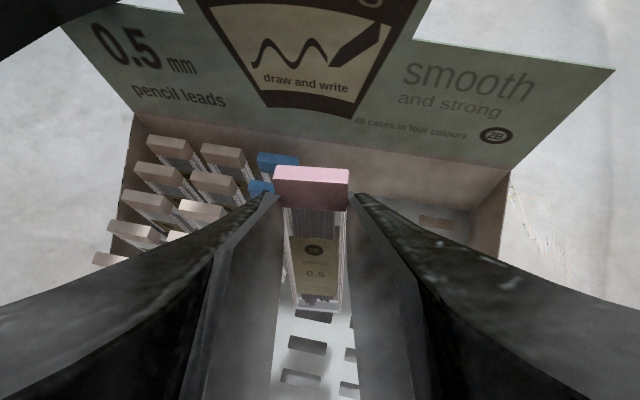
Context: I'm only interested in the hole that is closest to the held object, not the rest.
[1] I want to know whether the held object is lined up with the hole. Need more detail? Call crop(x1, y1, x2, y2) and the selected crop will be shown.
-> crop(210, 180, 380, 350)
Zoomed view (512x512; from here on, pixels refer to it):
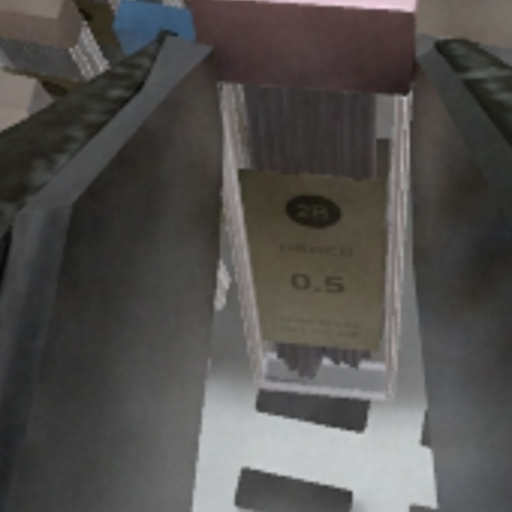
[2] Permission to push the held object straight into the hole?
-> Not yet. Tilt the held object's upper end 17° toward the bottom of the picture, pivoting on its bottom. Twist it 6° clockwise, as seen from its upper end. Move the held object 3.4 mm left. Then push it straight in.
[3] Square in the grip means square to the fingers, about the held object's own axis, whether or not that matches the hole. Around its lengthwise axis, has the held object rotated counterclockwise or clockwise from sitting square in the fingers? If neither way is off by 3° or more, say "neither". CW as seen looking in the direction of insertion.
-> Clockwise
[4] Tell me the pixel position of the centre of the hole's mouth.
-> (312, 403)
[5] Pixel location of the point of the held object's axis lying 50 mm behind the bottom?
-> (313, 152)
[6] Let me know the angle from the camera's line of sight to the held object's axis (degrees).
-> 25°
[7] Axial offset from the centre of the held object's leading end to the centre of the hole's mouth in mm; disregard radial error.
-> Unclear from nearly end-on: roughly 17 to 36 mm. A side view would settle it.
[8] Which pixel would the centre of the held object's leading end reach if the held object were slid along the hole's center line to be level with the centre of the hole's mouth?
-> (334, 405)
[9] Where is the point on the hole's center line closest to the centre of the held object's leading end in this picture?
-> (300, 375)
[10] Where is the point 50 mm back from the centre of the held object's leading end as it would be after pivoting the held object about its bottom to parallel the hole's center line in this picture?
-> (303, 300)
